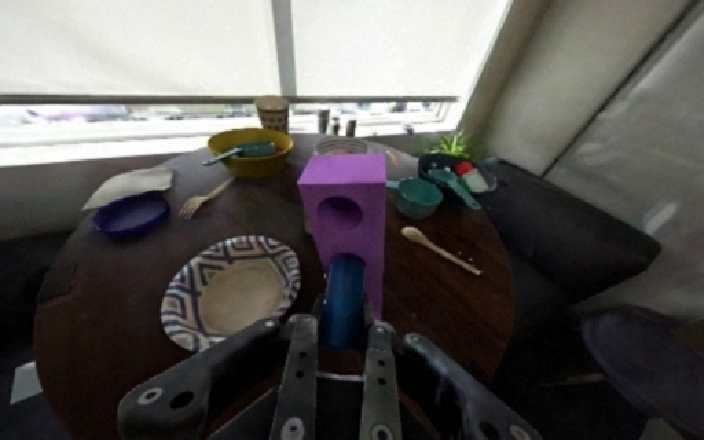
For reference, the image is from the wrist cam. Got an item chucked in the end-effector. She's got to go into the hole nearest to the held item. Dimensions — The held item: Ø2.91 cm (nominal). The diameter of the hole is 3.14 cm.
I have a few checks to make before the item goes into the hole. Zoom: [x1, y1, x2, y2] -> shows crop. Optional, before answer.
[260, 230, 420, 390]
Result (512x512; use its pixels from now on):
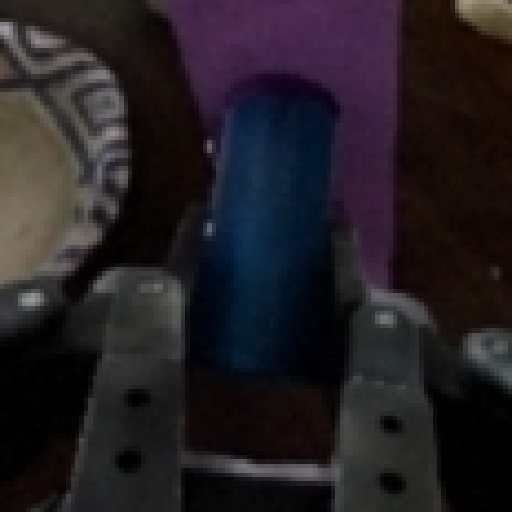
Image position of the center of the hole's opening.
[281, 109]
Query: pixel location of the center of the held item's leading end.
[282, 118]
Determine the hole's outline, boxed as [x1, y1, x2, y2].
[224, 73, 340, 141]
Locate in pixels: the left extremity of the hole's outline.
[223, 102]
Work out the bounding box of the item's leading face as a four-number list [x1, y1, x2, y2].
[227, 92, 336, 141]
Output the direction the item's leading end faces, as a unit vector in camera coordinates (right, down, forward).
[0.10, -0.78, 0.62]
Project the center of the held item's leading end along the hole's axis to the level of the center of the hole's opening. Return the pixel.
[283, 109]
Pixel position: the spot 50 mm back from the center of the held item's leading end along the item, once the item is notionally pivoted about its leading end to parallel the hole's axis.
[256, 318]
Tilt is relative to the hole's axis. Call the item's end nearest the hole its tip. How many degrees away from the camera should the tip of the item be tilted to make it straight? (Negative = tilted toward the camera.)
9°
